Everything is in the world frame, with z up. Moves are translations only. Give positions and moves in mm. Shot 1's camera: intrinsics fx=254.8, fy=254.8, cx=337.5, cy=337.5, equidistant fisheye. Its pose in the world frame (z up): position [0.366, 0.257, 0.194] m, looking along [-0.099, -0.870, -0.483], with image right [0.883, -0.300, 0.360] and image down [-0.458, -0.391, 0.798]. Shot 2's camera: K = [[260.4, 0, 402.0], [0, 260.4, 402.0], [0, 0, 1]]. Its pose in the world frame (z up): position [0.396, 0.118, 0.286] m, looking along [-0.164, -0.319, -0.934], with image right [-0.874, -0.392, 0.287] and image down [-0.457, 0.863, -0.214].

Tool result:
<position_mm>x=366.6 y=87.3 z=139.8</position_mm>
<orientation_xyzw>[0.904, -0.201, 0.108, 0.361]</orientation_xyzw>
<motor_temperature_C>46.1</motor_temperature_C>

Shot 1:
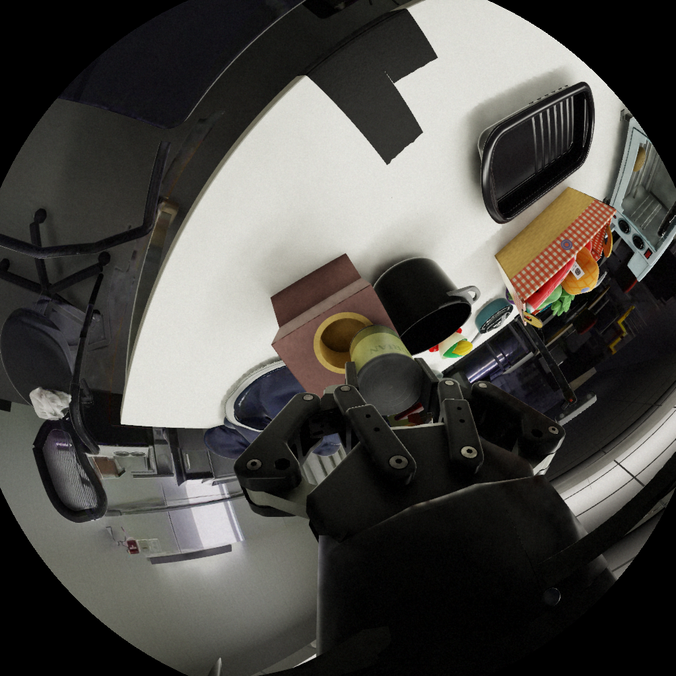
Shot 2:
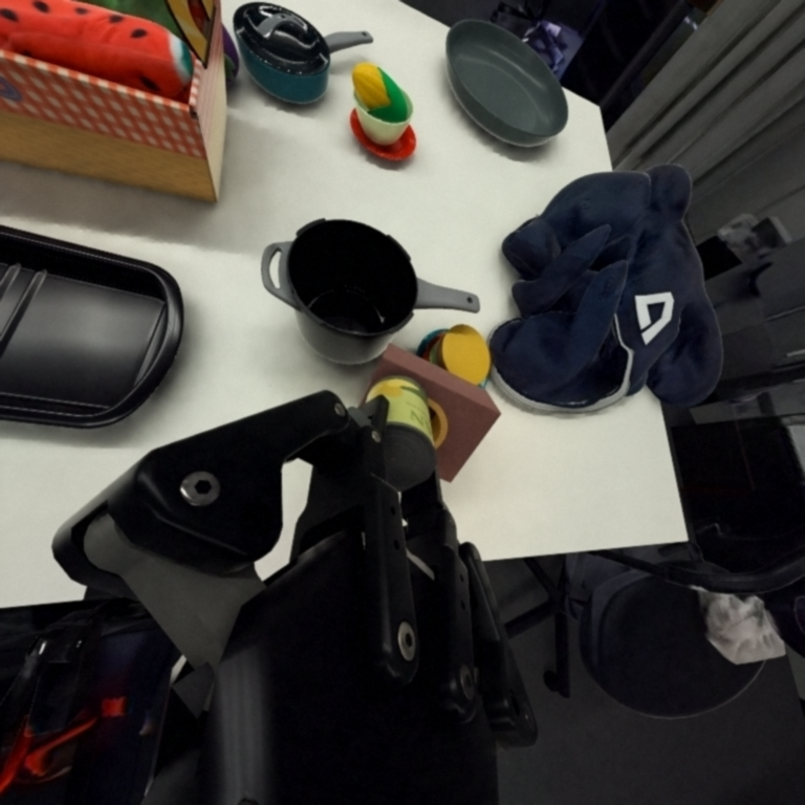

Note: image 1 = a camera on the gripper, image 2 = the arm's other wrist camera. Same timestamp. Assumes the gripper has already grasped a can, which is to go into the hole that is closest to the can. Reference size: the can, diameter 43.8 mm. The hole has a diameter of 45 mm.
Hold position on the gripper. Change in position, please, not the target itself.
x=0.0 y=0.0 z=0.0

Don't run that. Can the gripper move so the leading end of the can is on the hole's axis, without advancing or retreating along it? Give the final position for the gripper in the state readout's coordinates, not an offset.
x=347.1 y=97.7 z=130.5
